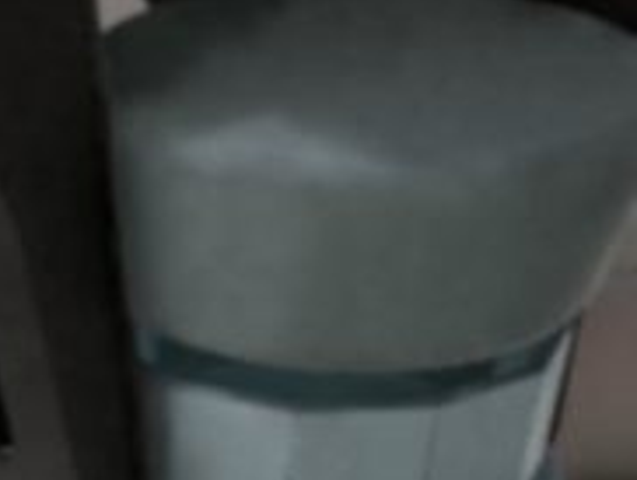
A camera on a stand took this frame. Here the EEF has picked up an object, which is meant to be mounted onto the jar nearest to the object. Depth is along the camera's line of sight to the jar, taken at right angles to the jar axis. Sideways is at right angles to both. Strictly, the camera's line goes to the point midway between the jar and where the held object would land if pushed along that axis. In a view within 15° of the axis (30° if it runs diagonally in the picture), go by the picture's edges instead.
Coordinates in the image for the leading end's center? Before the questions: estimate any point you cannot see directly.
[306, 244]

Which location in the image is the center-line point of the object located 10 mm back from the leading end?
[332, 131]

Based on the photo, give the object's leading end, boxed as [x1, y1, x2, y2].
[56, 145, 594, 380]

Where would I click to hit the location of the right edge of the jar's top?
[570, 318]

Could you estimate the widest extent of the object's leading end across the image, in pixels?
540

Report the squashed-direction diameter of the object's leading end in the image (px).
231

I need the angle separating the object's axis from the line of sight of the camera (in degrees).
63

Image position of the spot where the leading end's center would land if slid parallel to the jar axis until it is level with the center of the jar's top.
[300, 295]

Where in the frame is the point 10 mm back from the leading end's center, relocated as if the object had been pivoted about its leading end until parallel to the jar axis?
[318, 127]

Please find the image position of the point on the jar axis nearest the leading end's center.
[321, 259]

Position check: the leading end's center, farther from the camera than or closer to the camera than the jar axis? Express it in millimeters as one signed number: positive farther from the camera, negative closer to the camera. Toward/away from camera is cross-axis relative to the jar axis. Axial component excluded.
3.4

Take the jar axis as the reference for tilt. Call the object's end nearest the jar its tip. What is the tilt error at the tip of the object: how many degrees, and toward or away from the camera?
6° away from the camera

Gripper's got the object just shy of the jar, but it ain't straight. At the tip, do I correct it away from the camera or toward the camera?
Toward
